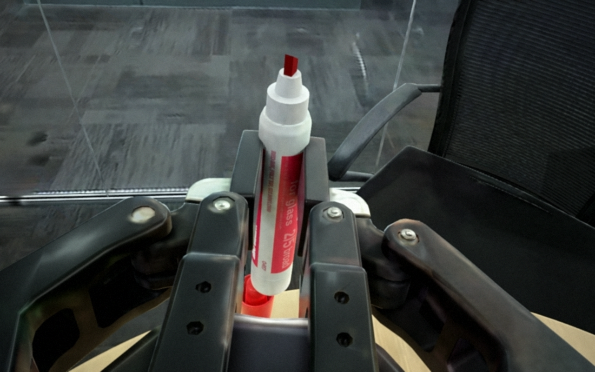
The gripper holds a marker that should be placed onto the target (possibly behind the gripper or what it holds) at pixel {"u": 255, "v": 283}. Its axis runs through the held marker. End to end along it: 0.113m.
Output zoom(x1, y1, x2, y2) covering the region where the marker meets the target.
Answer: zoom(200, 230, 300, 330)
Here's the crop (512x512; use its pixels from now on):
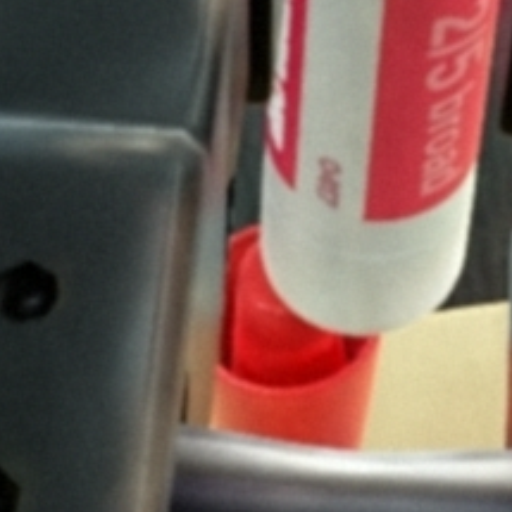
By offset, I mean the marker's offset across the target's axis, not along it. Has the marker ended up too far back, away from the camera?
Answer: No
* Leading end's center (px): (361, 250)
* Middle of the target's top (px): (285, 271)
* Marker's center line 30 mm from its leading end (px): (381, 39)
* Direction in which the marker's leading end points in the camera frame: [-0.10, 0.71, 0.69]
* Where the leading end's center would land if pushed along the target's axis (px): (361, 290)
